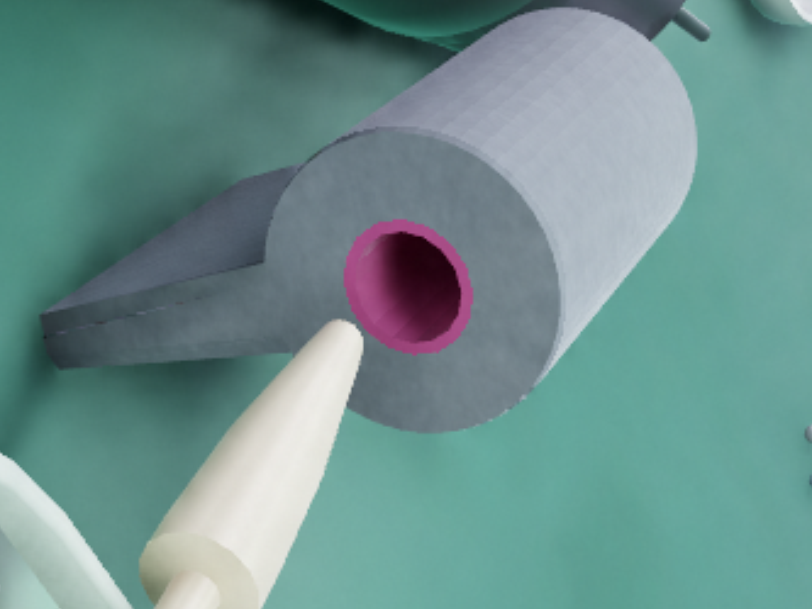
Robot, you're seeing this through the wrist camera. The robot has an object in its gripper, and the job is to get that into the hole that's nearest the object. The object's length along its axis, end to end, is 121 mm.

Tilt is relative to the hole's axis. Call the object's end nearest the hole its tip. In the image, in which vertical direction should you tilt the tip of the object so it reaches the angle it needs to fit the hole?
Down

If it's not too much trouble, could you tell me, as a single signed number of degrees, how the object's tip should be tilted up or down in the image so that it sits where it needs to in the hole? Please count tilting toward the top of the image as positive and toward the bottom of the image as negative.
-8°

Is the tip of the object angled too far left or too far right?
Too far left
